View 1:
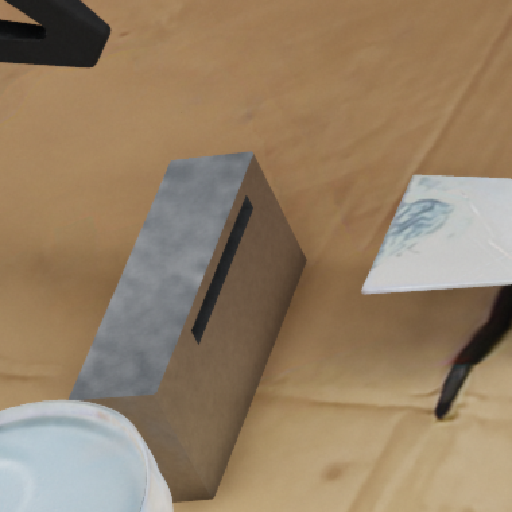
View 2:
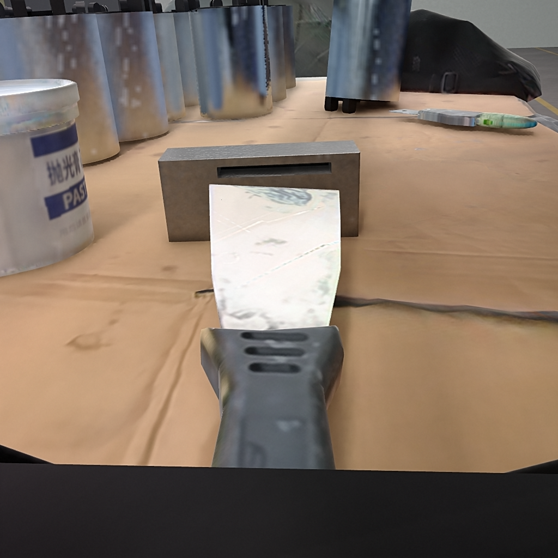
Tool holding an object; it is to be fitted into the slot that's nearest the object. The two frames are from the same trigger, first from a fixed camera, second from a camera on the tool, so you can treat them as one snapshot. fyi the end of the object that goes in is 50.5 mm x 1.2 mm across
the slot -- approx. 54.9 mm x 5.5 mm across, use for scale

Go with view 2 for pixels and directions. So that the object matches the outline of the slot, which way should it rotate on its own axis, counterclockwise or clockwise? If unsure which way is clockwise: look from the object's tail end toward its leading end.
counterclockwise
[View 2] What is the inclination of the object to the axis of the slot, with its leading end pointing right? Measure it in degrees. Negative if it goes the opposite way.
0
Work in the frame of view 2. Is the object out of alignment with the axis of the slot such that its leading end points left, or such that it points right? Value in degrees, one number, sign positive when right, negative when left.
0
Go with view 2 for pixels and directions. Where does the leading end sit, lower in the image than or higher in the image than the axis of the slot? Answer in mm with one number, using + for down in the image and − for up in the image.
-6.9
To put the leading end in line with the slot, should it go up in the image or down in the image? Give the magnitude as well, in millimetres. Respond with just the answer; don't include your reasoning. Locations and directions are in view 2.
down, 6.9 mm
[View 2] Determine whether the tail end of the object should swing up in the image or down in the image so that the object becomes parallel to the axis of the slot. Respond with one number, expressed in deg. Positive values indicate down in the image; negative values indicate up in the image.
-6
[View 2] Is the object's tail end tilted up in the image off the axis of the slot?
no
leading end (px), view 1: [387, 233]
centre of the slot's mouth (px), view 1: [222, 268]
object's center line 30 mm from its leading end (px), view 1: [493, 233]
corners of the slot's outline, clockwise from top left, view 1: [246, 194], [253, 208], [198, 345], [191, 331]
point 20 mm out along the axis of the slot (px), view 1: [287, 262]
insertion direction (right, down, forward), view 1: [-0.86, 0.07, 0.50]
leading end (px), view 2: [274, 188]
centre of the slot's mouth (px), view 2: [274, 170]
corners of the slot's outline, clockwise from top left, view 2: [216, 167], [331, 162], [331, 173], [217, 178]
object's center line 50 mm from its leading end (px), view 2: [273, 252]
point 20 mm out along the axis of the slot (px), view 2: [274, 182]
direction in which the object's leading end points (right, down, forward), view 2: [0.00, -0.54, 0.84]
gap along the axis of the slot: 52.8 mm
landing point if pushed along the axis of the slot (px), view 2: [274, 156]
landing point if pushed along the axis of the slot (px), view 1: [214, 249]
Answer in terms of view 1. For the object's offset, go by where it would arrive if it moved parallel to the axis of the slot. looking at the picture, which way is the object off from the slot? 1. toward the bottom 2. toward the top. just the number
2
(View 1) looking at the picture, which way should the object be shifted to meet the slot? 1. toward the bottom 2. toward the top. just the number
1
